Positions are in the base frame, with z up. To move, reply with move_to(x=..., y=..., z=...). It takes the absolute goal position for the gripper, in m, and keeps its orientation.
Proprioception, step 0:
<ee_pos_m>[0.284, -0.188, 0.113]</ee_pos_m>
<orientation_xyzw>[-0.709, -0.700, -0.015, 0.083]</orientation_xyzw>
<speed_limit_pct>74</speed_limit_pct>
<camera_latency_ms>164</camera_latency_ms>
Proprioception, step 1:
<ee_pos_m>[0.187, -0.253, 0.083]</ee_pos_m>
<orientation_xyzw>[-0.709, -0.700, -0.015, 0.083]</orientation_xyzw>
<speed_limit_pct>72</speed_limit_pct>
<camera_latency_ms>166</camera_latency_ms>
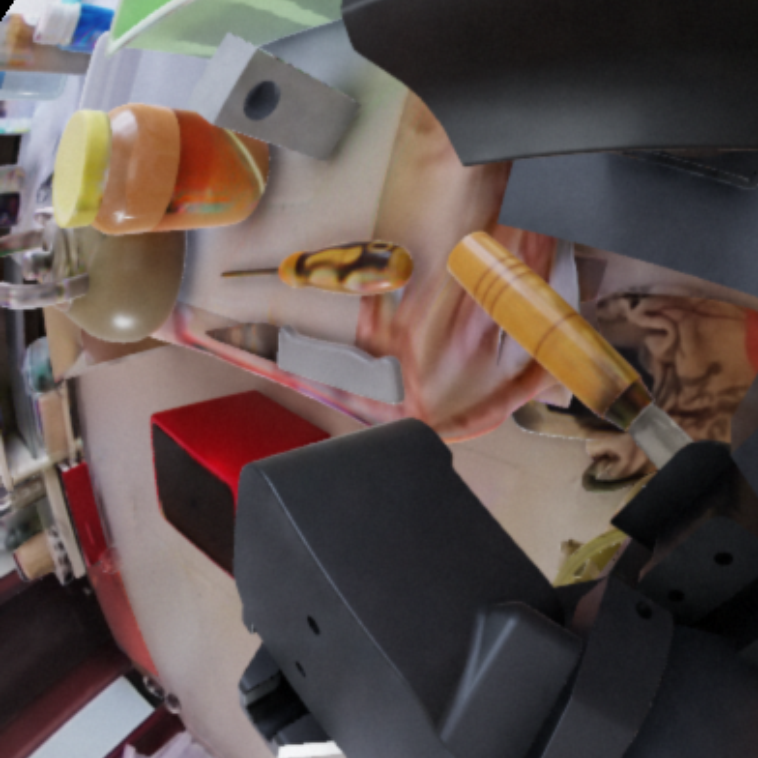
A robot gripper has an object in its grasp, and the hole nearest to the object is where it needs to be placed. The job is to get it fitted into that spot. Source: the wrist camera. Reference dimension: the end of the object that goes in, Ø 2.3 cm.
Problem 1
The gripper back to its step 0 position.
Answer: move_to(x=0.284, y=-0.188, z=0.113)
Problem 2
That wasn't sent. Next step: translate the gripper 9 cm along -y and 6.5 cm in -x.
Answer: move_to(x=0.122, y=-0.343, z=0.083)
